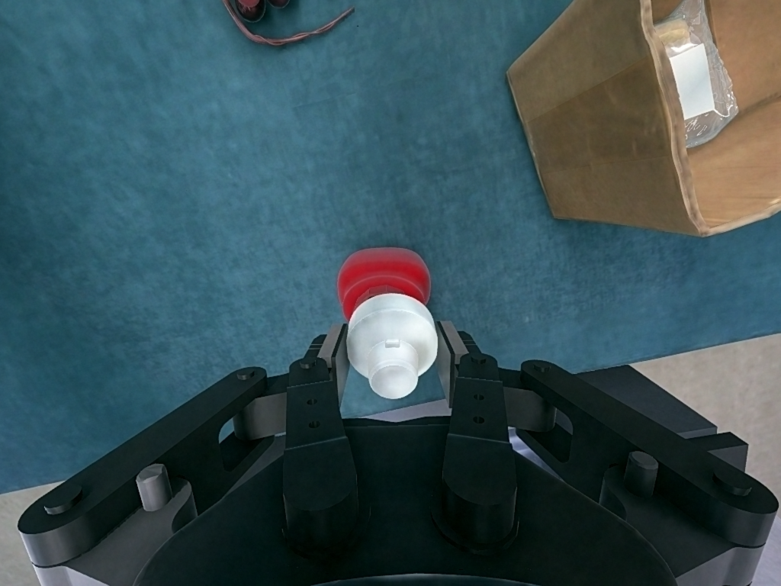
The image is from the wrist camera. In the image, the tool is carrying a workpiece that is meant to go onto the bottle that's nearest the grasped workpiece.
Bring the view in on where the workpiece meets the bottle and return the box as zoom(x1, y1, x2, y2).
zoom(280, 230, 470, 420)
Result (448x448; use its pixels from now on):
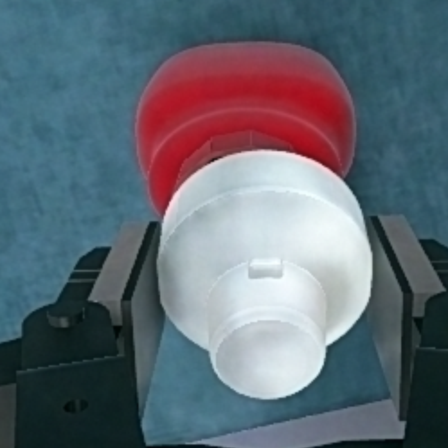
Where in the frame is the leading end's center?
x=263, y=237
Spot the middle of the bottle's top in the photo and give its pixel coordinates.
x=245, y=221
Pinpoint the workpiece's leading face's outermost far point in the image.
x=264, y=315
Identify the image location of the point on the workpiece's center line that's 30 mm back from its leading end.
x=267, y=337
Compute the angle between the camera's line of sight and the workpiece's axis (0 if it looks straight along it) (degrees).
35°
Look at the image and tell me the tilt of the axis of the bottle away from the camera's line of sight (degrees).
21°
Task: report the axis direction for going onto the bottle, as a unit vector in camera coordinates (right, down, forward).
[-0.02, -0.28, 0.96]
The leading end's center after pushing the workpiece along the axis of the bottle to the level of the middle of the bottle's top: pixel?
x=261, y=207
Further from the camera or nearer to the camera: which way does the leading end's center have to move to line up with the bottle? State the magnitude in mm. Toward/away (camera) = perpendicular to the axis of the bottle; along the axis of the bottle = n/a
Further, 3.1 mm
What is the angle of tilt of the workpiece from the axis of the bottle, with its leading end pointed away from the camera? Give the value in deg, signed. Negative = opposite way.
-12
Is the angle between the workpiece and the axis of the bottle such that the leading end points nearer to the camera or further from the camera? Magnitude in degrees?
Nearer, 12°
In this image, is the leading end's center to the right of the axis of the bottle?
Yes
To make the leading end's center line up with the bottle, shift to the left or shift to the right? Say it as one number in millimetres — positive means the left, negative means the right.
3.8
